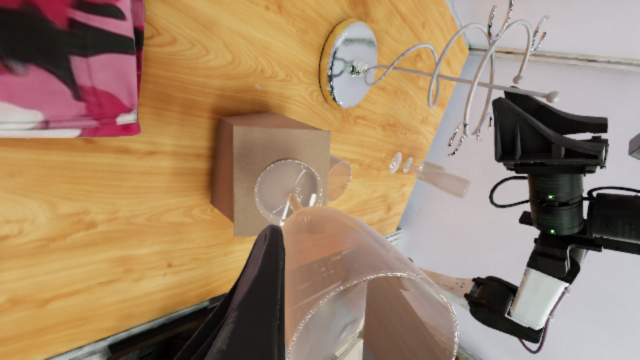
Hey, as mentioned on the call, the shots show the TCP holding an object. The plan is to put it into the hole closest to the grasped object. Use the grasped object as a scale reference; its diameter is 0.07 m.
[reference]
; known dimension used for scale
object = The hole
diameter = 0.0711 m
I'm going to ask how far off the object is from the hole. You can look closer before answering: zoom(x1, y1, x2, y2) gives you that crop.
zoom(130, 10, 480, 360)
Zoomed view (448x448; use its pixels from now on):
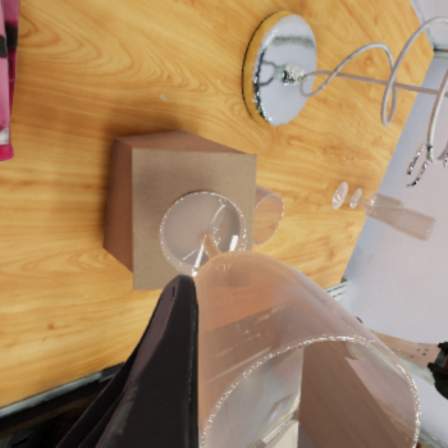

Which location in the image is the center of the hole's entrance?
x=202, y=228

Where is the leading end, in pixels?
x=204, y=234

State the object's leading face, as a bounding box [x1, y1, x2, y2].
[159, 191, 246, 276]

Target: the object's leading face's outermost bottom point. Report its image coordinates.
x=205, y=276

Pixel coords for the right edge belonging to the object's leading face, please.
x=247, y=232

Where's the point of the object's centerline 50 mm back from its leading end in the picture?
x=213, y=251

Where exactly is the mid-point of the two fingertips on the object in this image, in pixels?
x=268, y=311

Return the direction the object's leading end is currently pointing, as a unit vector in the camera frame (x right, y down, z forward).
[-0.22, -0.17, 0.96]

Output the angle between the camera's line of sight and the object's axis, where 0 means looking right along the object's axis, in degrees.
14.4°

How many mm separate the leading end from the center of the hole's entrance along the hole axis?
Unclear from nearly end-on: probably 15 to 48 mm. A look from the side would settle it.

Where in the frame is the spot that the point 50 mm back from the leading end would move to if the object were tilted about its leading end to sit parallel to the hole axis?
x=212, y=252

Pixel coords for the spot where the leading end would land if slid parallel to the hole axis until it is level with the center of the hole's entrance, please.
x=199, y=224

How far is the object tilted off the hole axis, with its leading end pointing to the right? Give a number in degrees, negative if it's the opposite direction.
-0.3

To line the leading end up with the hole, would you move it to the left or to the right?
right

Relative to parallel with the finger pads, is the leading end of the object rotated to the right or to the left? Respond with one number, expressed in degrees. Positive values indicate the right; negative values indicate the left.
+0.6

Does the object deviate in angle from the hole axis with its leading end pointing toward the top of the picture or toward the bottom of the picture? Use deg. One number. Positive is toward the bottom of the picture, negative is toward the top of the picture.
+0.8

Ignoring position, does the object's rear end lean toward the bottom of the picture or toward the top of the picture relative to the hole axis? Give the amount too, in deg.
up, 0.8°
